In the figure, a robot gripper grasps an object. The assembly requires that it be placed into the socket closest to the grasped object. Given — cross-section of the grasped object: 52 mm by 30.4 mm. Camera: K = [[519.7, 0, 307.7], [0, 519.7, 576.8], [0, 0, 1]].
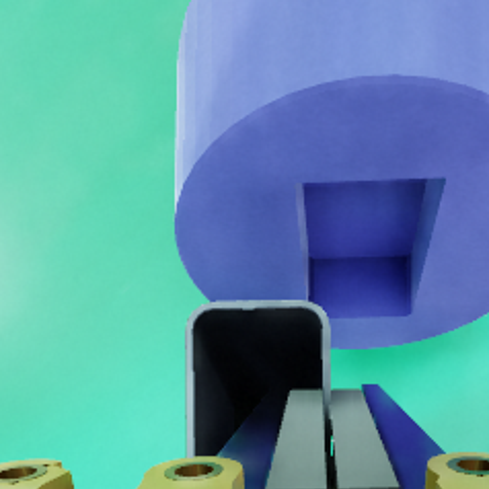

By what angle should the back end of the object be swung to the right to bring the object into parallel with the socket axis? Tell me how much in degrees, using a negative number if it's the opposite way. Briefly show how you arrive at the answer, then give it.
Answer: Leading end at (269, 355)
10 mm back along its center line: (269, 393)
If it were straight, that would be at (268, 393)
The difference has a component of 0.7 px to the right
At about 3.87 px/mm, that's 0.7 / 3.87 = 0.2 mm
Its back end leans asin(0.2 / 10) = 1° that way, so its leading end points to the left
=> -1

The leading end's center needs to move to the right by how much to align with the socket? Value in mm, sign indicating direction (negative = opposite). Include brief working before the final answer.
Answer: Leading end at (269, 355), socket at (363, 262)
Gap along the axis ≈ 27.1 mm
Pushed straight in, it lands at (270, 253)
Its miss has a component of 93.4 px to the left
Scale that way ≈ 3.79 px/mm
Offset = 93.4 / 3.79 = 24.6 mm
=> 24.6

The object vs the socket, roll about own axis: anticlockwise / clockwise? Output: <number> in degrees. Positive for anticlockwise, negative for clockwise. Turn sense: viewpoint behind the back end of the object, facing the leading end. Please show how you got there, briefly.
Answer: Across its leading end, its midline runs from (218, 356) to (319, 353)
Matched to the socket, that would run from (219, 356) to (319, 353)
So it's rolled about 2° clockwise
=> -2

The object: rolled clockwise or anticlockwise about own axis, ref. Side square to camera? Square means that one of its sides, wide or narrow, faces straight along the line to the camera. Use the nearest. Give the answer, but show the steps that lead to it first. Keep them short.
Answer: Across its leading end, its midline runs from (218, 356) to (319, 353)
Square to the camera, that would run from (218, 353) to (319, 356)
So it's rolled about 5° anticlockwise
=> anticlockwise

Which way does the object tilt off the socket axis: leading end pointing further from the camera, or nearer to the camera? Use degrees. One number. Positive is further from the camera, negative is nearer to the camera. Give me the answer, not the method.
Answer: -2

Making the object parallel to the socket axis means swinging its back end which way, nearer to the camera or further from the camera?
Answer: nearer

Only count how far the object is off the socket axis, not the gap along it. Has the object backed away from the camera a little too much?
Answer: No

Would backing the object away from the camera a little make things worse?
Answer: No

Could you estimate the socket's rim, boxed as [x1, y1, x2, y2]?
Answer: [294, 177, 446, 318]

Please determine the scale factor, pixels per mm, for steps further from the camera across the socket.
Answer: 2.5

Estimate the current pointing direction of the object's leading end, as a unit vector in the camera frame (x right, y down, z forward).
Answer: [-0.01, -1.00, 0.02]

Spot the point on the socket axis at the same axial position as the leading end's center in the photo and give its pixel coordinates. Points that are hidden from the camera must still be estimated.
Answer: (363, 361)
